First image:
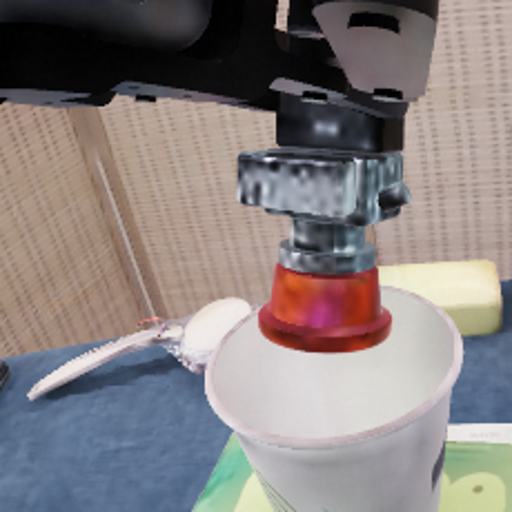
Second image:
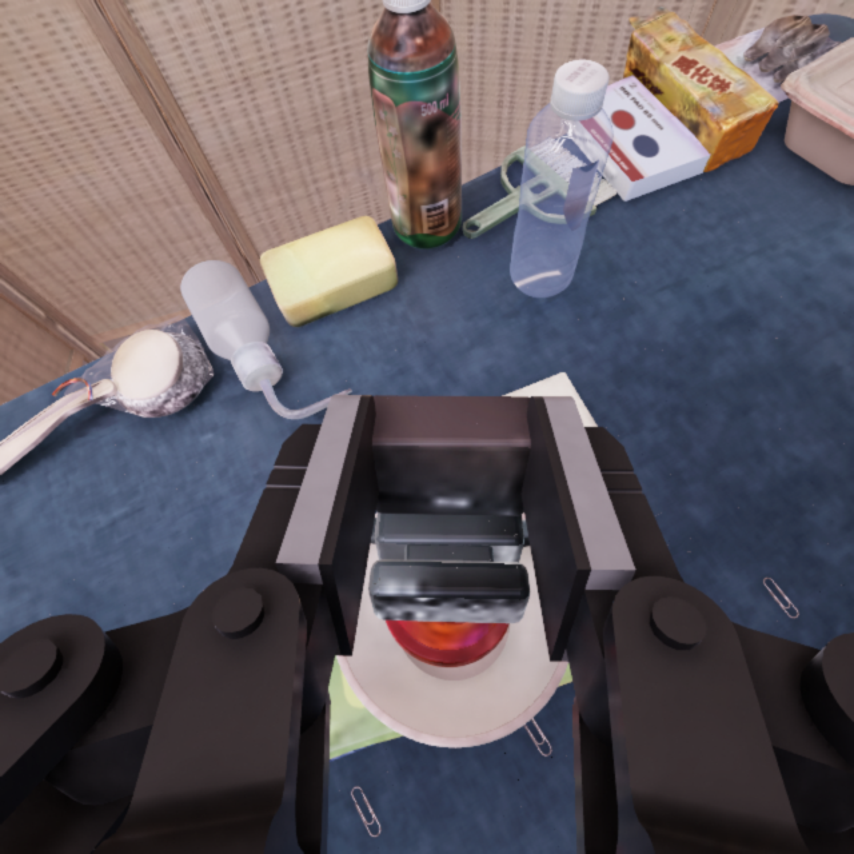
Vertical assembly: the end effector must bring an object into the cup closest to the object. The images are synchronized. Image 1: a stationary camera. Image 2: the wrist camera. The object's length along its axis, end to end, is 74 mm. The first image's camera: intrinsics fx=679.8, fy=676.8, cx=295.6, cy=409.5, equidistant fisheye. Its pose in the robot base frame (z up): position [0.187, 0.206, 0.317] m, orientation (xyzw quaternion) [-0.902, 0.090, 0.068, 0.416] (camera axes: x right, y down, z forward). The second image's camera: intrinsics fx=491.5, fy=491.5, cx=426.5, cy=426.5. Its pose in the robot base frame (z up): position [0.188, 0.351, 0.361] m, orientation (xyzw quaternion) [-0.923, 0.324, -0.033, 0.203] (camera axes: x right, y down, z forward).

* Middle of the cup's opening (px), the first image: x=331, y=352
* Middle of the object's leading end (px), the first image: x=324, y=331
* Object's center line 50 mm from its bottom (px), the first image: x=330, y=150
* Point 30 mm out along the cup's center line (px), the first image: x=312, y=261
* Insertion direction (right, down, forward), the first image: [0.20, 0.74, 0.64]
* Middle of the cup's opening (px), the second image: x=451, y=603
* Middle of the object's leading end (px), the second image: x=447, y=601
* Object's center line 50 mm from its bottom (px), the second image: x=449, y=506
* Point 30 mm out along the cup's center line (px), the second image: x=448, y=595
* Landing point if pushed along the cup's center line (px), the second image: x=447, y=603
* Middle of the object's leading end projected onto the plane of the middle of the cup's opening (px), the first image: x=329, y=351

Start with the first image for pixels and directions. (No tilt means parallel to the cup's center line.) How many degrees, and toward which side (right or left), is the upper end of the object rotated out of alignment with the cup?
13° to the right

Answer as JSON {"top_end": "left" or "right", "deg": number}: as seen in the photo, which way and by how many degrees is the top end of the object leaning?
{"top_end": "right", "deg": 13}

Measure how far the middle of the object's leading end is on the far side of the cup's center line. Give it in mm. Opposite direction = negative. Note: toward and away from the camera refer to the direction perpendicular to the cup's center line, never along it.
1

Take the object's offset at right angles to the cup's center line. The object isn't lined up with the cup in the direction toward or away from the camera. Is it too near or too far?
Too far

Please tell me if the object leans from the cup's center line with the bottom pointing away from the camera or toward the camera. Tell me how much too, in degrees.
Toward, 14°

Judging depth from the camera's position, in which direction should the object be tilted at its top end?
Toward the camera's position

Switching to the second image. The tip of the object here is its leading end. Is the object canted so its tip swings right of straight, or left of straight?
Left

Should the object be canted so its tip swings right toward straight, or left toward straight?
Right

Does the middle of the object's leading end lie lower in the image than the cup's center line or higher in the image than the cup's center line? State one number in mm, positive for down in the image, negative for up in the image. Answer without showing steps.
0
